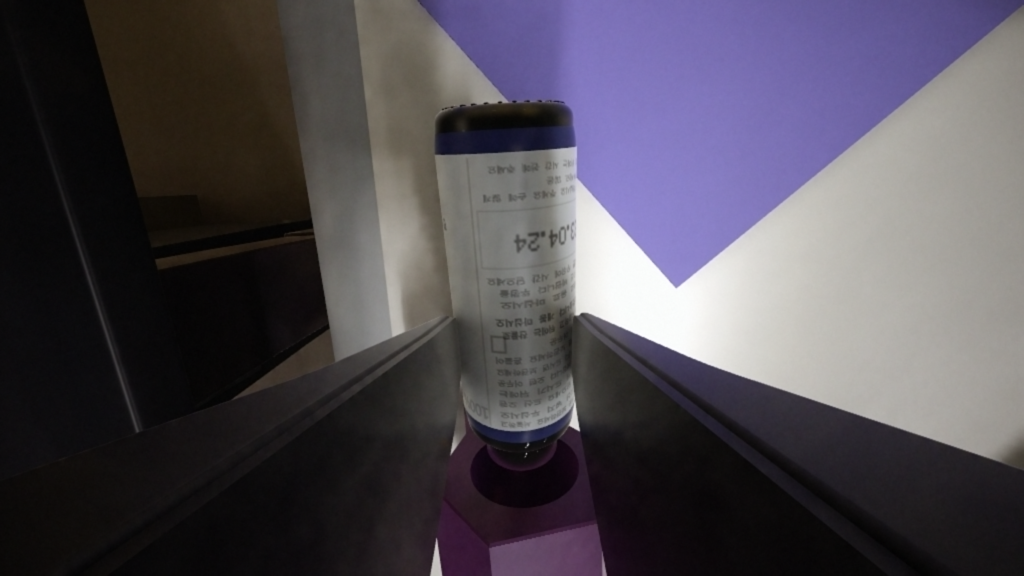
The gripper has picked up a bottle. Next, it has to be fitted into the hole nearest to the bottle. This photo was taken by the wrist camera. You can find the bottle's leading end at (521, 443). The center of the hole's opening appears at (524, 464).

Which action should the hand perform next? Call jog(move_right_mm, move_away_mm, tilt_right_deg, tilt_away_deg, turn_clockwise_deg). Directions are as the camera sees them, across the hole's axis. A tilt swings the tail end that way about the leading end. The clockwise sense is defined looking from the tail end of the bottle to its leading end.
jog(0.3, 2.3, -1, 6, 0)
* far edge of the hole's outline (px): (522, 431)
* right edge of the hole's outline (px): (578, 461)
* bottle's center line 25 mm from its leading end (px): (516, 347)
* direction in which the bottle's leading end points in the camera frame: [0.05, 0.93, 0.36]
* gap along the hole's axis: 8 mm
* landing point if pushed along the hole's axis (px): (523, 471)
